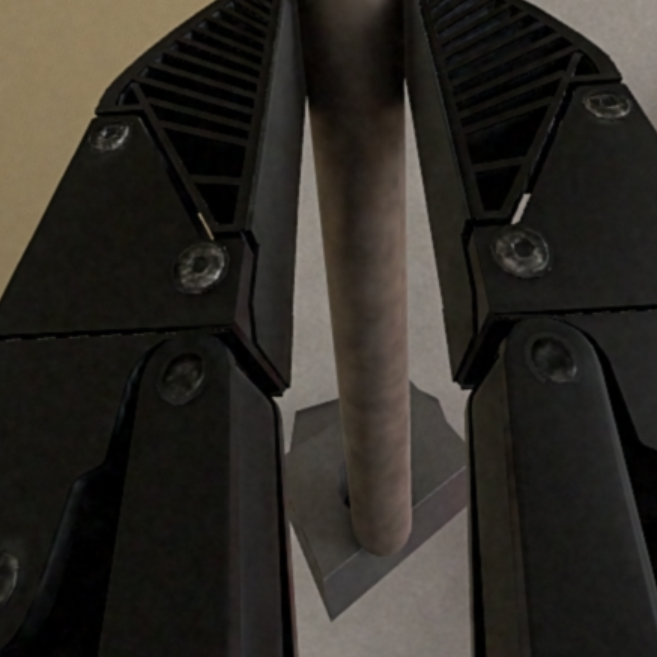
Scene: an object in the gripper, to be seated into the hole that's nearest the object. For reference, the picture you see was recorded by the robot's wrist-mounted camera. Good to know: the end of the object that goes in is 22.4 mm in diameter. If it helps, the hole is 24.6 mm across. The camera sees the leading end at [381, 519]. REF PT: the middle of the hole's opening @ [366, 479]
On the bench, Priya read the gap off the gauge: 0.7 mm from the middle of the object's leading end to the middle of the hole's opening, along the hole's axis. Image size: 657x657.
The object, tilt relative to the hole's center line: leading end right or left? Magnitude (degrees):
1° left
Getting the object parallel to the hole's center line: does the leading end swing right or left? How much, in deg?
1° right
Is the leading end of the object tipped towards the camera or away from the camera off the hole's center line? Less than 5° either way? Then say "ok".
ok
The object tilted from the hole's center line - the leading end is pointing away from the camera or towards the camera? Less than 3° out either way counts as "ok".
ok
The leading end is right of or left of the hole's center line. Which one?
Right
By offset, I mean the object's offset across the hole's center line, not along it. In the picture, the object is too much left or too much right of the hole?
Too much right
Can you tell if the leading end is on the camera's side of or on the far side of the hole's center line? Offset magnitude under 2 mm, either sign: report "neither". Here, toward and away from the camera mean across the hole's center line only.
Camera's side
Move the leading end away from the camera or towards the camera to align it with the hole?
Away
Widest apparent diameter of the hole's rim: 65 px
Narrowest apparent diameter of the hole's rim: 59 px
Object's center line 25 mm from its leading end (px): [379, 478]
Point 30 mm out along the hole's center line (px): [360, 429]
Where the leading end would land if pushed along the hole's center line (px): [381, 520]
